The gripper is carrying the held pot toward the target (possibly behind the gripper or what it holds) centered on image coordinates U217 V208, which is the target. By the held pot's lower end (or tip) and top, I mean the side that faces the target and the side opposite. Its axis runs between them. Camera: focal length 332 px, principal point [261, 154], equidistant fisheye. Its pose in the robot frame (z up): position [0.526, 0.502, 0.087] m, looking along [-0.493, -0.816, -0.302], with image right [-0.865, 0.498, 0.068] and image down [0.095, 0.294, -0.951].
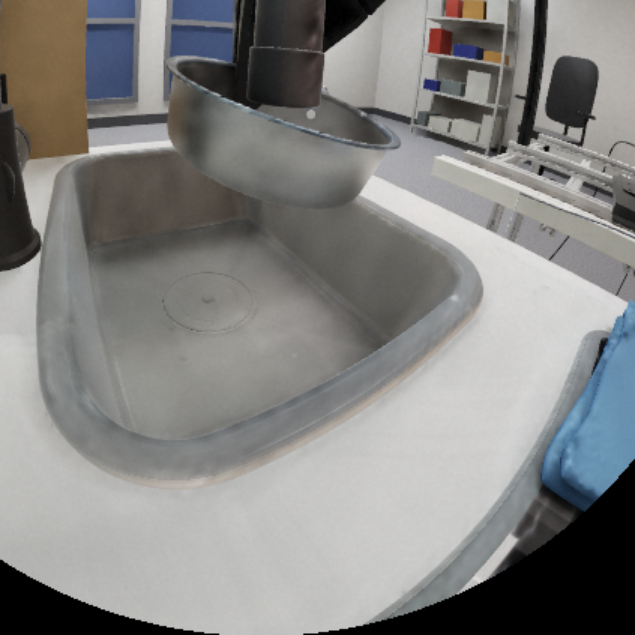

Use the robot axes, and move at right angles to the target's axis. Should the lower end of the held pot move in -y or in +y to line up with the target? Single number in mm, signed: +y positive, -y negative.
-29

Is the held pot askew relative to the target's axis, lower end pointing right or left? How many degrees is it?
14 degrees left

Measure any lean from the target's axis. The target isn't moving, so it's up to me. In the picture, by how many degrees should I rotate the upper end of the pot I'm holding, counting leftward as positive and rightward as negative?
14°

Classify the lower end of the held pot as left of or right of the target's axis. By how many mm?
21 mm right

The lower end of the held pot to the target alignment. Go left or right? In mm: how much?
21 mm left

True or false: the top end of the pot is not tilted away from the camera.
True

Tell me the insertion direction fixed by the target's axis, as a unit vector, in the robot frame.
[0.00, 0.00, -1.00]

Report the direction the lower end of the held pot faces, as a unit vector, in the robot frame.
[0.18, -0.18, -0.97]

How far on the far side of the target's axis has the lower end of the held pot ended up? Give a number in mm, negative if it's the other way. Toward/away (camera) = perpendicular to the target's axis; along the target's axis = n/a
-21

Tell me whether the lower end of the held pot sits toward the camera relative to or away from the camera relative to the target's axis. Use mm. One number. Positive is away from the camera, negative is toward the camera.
-21
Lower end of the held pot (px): [264, 156]
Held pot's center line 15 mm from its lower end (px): [275, 124]
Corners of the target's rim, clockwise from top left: [66, 159], [252, 141], [483, 270], [88, 467]
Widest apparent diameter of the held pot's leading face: 195 px
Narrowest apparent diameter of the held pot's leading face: 72 px
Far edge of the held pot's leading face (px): [262, 127]
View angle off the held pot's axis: 70 degrees
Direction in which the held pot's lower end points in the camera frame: [-0.31, 0.88, 0.35]
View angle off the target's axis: 63 degrees
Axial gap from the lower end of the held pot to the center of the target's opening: 37 mm
